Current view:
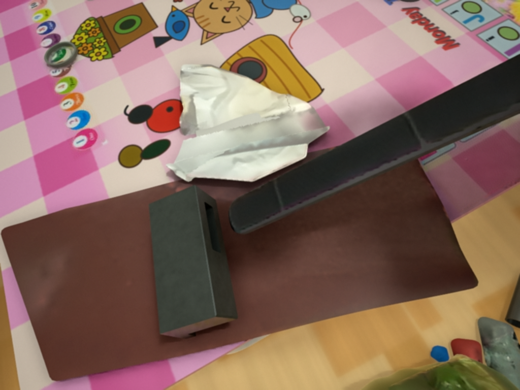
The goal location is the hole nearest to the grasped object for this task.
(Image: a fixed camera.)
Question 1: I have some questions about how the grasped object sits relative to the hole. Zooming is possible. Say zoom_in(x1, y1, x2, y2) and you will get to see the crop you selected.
zoom_in(200, 140, 370, 310)
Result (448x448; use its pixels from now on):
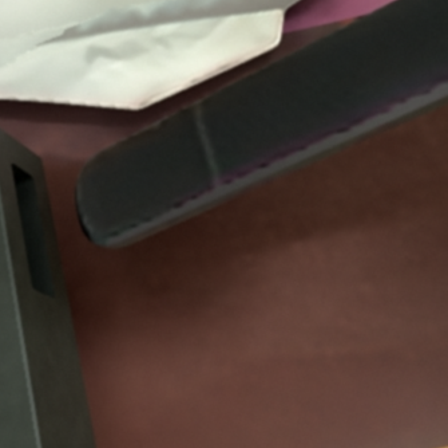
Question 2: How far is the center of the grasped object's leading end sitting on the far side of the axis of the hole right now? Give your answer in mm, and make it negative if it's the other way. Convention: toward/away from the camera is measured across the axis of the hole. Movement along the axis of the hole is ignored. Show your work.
Leading end at (81, 212), hole at (32, 229)
Gap along the axis ≈ 4.0 mm
Pushed straight in, it lands at (63, 218)
Its miss has a component of 32.3 px further from the camera
Scale that way ≈ 1.95 px/mm
Offset = 32.3 / 1.95 = 16.6 mm
Final answer: 16.6
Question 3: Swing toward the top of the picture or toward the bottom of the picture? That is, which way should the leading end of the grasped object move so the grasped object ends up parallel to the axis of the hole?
up
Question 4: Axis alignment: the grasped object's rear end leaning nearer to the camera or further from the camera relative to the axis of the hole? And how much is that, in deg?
nearer, 15 degrees
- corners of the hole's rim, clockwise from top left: (10, 161), (33, 176), (55, 299), (32, 288)
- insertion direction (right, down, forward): [-0.91, 0.35, 0.23]
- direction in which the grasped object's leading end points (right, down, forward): [-0.79, 0.39, 0.47]
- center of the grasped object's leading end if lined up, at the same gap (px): (52, 222)
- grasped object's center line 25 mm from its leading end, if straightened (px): (195, 168)
